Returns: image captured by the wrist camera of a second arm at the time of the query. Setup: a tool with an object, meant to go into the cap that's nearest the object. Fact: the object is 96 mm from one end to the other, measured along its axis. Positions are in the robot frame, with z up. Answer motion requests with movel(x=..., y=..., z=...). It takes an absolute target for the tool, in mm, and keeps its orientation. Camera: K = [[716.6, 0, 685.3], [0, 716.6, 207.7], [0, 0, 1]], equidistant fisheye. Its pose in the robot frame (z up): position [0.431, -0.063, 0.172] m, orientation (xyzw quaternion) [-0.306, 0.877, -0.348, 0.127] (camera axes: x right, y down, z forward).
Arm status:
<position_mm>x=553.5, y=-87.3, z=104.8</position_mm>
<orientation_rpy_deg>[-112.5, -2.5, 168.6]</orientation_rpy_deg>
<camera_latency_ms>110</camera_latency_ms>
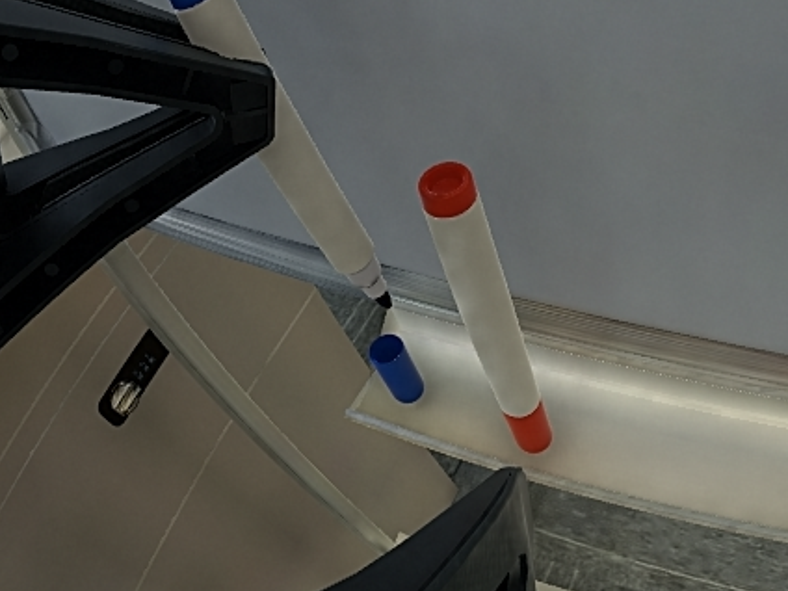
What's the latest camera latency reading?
110 ms

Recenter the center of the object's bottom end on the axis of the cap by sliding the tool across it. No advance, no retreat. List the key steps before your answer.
Now at x=553.5, y=-87.3, z=104.8
Move by x=8.6, y=4.7, z=0.0
x: 553.5 + 8.6 = 562.1
y: -87.3 + 4.7 = -82.6
z: 104.8 + 0.0 = 104.8
So: movel(x=562.1, y=-82.6, z=104.8)
